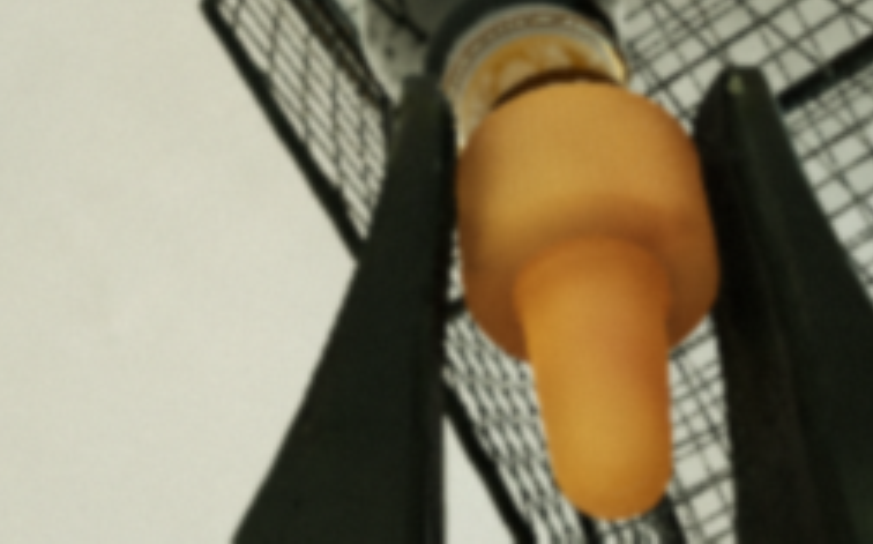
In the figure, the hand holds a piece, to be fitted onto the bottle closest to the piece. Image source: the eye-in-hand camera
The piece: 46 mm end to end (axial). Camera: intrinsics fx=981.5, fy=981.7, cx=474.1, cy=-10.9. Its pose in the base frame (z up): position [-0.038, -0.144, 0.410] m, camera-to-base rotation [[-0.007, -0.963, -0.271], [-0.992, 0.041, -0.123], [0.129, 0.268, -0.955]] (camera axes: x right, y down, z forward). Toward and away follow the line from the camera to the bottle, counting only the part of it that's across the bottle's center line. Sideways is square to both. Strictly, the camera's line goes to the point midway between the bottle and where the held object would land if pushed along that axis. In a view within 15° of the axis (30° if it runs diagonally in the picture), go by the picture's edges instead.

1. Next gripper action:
Tilt the piece's back end 13° right and 9° closer to the camera, pivoting on its leading end. Then slide it straight on.
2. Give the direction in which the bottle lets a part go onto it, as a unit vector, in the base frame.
[0.00, 0.00, -1.00]
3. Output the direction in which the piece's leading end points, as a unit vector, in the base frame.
[0.24, -0.14, -0.96]
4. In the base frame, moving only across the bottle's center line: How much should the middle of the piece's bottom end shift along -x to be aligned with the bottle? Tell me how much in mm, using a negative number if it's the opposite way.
0.3
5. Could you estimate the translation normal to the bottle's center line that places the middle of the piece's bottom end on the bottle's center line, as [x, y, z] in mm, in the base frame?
[-0.3, -0.3, 0.0]
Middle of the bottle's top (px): [563, 151]
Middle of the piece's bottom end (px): [576, 180]
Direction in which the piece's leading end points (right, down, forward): [0.01, -0.49, 0.87]
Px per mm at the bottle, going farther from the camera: 6.3
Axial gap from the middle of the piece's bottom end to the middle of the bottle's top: 9.6 mm
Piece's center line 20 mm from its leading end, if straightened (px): [617, 260]
